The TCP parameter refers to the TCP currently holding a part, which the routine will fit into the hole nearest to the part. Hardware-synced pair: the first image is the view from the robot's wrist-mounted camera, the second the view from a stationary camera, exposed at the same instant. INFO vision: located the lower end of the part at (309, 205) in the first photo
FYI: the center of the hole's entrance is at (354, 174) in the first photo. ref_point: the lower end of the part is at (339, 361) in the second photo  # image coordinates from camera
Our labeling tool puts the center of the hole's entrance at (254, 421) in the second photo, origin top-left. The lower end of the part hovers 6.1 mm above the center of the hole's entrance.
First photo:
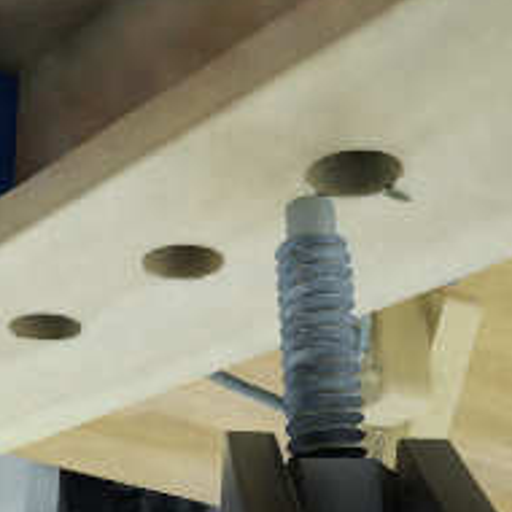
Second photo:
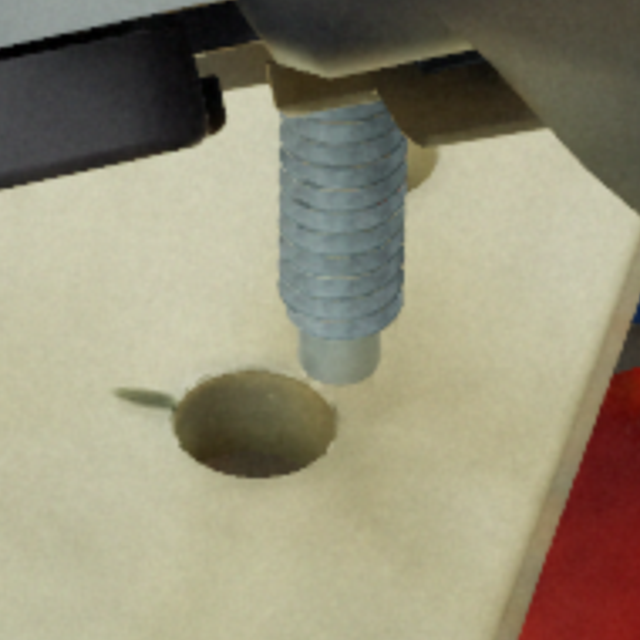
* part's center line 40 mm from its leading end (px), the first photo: (328, 467)
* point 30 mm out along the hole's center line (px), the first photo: (366, 360)
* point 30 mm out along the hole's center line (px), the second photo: (263, 158)
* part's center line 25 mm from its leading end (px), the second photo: (343, 140)
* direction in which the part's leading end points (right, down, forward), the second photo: [0.01, 0.77, 0.64]
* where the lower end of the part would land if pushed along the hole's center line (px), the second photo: (336, 413)
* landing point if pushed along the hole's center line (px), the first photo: (307, 168)
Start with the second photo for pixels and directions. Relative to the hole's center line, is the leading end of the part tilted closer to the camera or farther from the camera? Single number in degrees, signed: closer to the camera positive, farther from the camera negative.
0
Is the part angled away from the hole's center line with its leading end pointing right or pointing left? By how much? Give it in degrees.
right, 1°
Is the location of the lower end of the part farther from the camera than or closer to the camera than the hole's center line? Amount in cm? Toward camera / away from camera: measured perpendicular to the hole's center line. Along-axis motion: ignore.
farther, 0.2 cm
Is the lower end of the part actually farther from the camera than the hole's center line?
yes
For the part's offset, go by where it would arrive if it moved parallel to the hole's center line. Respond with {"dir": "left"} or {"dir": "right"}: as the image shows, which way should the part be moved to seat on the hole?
{"dir": "left"}
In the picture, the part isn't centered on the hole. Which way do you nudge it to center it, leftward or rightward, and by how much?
Leftward, 7 mm
